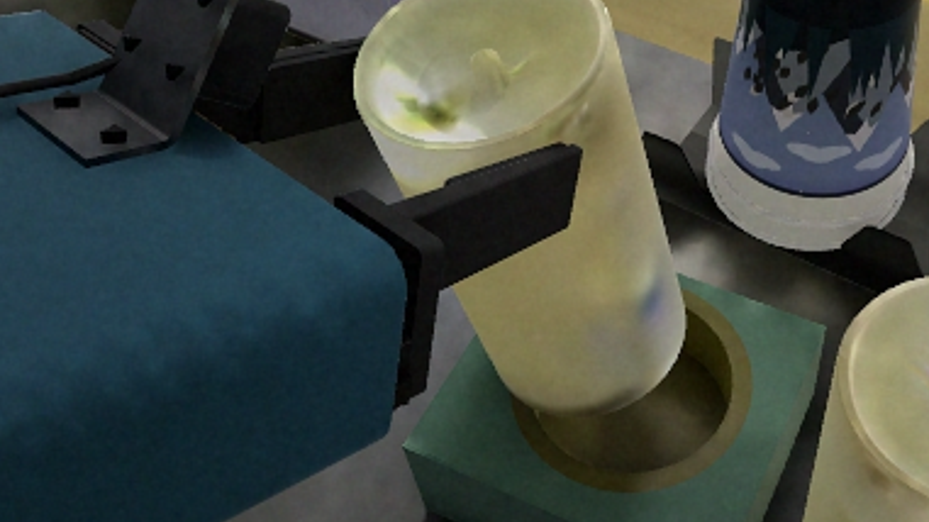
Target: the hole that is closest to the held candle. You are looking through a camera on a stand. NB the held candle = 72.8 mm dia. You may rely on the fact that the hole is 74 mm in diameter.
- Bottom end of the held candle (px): (588, 330)
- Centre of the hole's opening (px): (631, 378)
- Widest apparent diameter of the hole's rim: 203 px
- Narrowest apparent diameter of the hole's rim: 178 px
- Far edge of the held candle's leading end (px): (583, 251)
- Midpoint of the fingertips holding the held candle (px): (463, 127)
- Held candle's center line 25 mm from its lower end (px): (574, 293)
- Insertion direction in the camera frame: [0.03, 0.67, 0.75]
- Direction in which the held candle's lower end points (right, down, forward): [0.17, 0.64, 0.75]
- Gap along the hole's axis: 8.2 mm
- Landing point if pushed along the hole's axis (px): (590, 342)

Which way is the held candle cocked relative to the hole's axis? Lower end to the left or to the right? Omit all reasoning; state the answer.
Right

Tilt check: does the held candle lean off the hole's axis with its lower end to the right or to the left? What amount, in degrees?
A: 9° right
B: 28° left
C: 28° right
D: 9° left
A

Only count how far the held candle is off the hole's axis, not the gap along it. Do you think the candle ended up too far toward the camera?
No

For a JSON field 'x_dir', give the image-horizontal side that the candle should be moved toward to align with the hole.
right

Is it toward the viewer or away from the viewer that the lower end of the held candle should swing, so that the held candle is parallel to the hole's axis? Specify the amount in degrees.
0°
